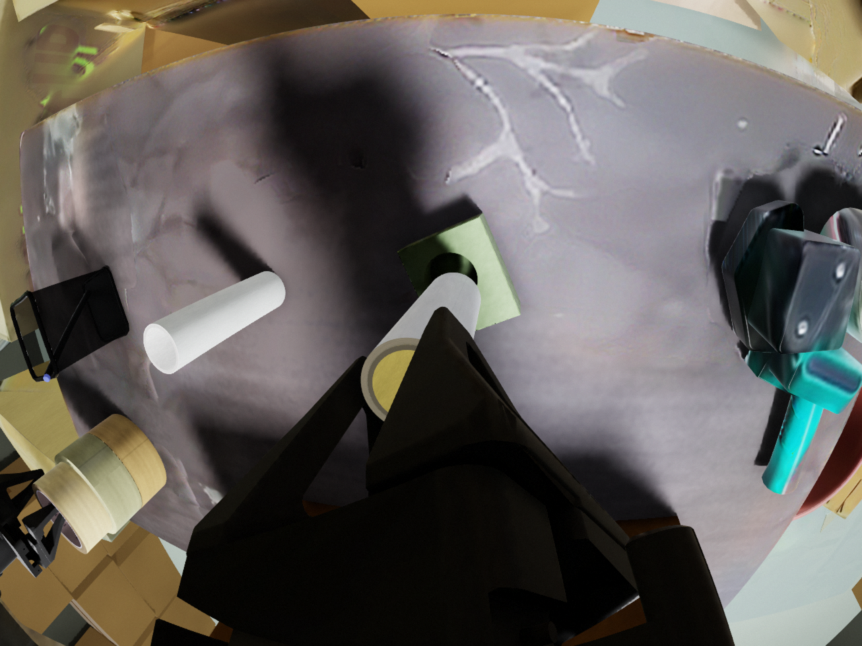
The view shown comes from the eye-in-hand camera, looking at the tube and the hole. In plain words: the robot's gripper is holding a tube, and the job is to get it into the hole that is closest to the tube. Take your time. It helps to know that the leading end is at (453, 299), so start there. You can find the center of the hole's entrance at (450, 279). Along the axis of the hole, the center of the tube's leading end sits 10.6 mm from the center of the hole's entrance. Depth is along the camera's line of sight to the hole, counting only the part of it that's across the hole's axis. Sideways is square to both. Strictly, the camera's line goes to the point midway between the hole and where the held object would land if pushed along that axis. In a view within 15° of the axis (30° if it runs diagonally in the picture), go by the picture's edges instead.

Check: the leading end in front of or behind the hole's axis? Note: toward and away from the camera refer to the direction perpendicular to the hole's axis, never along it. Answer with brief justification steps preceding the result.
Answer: Leading end at (453, 299), hole at (450, 279)
Gap along the axis ≈ 10.6 mm
Pushed straight in, it lands at (456, 293)
Its miss has a component of 9.8 px away from the viewer
Scale that way ≈ 1.72 px/mm
Offset = 9.8 / 1.72 = 5.7 mm
So: Behind
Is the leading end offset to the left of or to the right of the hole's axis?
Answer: Right
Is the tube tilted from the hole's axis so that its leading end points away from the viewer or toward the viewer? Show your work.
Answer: If it were straight, the tube would be seen about 19° from end-on
It's seen about 14° from end-on
Its tail end leans 19 - 14 = 5° toward the viewer, so its leading end points away from the viewer
So: Away
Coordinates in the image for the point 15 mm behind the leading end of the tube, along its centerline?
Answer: (450, 306)
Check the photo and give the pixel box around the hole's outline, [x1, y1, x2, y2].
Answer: [423, 252, 477, 305]
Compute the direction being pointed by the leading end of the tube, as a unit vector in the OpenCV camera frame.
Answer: [0.16, -0.28, 0.95]
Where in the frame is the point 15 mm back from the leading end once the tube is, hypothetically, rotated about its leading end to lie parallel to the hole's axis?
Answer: (449, 307)
